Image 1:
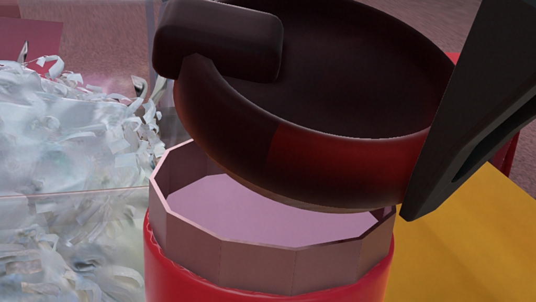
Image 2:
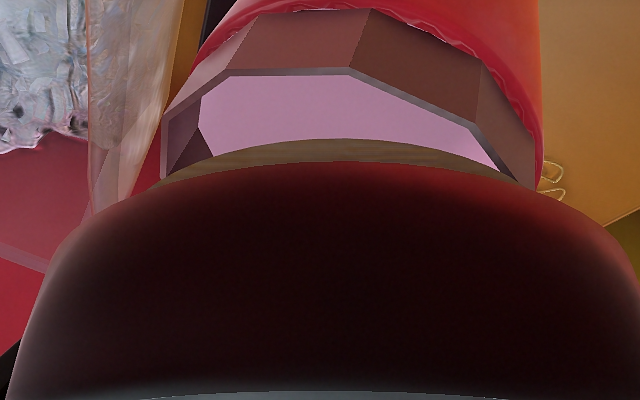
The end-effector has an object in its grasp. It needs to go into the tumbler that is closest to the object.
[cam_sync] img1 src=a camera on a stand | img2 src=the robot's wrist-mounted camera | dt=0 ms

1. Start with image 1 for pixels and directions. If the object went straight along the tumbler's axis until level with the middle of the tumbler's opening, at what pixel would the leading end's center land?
(303, 179)
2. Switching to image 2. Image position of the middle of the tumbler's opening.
(332, 219)
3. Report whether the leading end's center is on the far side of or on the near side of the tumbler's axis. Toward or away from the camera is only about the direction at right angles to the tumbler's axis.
near side
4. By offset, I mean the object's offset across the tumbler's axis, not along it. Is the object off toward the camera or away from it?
toward
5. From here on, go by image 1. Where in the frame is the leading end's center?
(309, 130)
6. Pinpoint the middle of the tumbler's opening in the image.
(274, 180)
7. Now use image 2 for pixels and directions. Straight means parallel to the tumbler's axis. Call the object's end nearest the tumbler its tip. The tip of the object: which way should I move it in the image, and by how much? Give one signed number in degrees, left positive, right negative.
-14°
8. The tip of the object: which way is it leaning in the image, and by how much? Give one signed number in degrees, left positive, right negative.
14°
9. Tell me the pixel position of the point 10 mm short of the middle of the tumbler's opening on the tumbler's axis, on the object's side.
(319, 260)
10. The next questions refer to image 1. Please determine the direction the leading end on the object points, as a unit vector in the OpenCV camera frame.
[-0.20, 0.76, 0.62]
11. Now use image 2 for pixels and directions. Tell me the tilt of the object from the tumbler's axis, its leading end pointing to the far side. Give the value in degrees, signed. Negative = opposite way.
-1
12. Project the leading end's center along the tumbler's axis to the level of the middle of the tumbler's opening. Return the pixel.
(355, 201)
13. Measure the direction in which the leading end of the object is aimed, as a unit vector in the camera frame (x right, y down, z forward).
[0.02, -0.83, 0.56]
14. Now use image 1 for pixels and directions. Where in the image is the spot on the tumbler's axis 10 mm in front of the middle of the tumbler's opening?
(277, 151)
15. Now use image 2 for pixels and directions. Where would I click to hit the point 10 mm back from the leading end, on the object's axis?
(334, 335)
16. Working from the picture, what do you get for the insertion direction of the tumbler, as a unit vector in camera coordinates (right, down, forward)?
[0.26, -0.77, 0.58]
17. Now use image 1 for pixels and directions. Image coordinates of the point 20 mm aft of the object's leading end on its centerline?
(325, 76)
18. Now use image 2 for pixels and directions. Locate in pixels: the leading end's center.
(334, 278)
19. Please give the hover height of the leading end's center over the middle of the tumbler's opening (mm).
17
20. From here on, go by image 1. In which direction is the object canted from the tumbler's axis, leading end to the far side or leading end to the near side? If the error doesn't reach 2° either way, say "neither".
far side
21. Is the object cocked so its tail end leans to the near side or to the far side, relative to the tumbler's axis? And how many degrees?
12° to the near side
